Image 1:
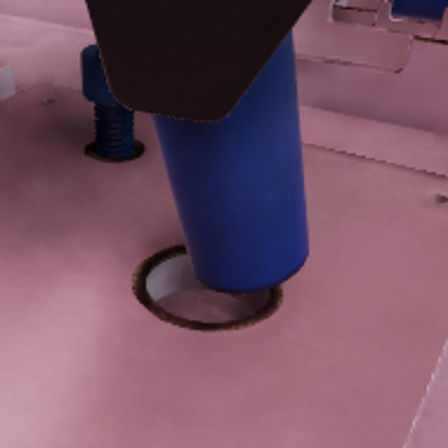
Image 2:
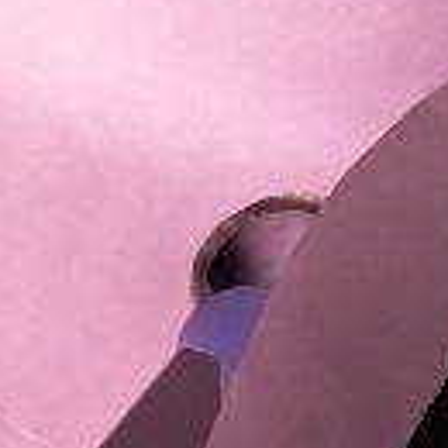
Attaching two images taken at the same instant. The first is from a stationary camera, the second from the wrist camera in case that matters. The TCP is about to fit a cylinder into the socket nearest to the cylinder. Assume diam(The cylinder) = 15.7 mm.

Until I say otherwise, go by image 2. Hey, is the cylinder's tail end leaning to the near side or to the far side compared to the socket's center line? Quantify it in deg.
Near side, 17°
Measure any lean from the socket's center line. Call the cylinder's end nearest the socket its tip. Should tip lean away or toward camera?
toward
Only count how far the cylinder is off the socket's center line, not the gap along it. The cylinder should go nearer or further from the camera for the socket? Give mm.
Nearer, 2 mm.
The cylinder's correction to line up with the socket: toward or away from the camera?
Toward
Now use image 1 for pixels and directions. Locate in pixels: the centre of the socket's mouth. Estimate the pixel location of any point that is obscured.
(207, 283)
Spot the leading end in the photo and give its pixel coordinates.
(249, 255)
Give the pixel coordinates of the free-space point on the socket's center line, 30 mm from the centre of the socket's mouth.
(231, 77)
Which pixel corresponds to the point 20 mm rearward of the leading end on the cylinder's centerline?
(225, 121)
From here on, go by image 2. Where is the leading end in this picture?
(245, 354)
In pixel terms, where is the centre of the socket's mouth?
(285, 281)
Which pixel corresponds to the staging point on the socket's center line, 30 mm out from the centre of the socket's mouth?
(335, 447)
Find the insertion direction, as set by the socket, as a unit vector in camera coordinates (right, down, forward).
[-0.19, -0.31, 0.93]
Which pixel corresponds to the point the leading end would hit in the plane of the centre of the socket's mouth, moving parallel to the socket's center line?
(235, 311)
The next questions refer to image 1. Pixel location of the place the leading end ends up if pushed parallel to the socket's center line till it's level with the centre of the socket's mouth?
(240, 305)
